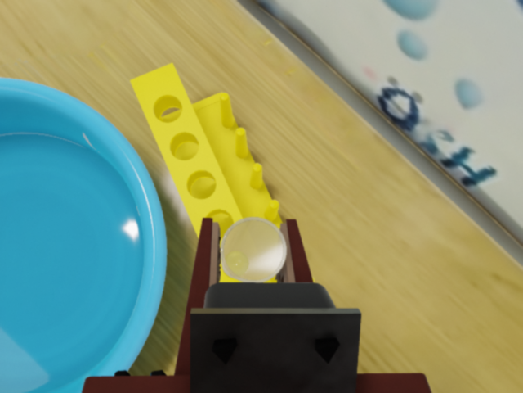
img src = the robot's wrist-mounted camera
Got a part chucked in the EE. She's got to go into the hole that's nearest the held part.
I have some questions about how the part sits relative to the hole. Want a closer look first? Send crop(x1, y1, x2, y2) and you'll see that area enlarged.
crop(170, 210, 270, 310)
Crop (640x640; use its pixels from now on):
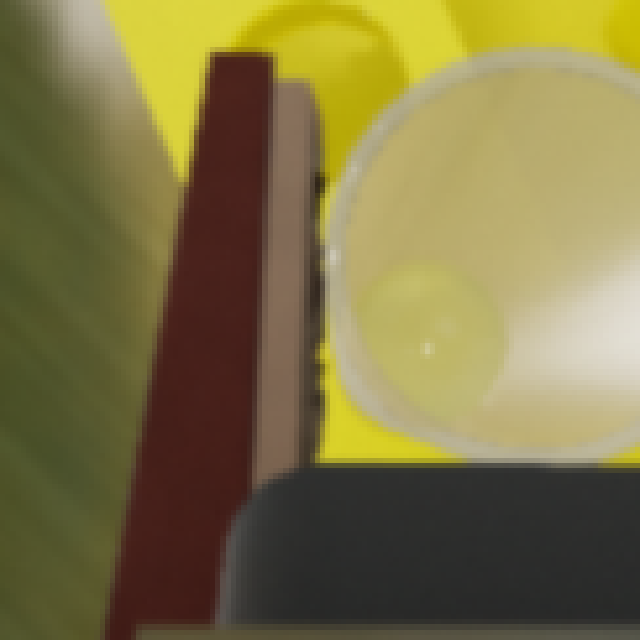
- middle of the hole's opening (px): (427, 346)
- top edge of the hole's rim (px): (428, 249)
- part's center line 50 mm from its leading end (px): (436, 335)
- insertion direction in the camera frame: [-0.03, 0.16, 0.99]
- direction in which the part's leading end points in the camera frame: [-0.08, 0.16, 0.98]
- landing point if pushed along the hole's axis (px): (424, 346)

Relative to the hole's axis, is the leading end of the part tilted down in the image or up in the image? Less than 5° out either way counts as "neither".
neither

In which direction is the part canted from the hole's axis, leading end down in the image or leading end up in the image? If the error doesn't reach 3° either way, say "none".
none

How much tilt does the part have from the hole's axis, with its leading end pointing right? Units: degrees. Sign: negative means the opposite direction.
-3
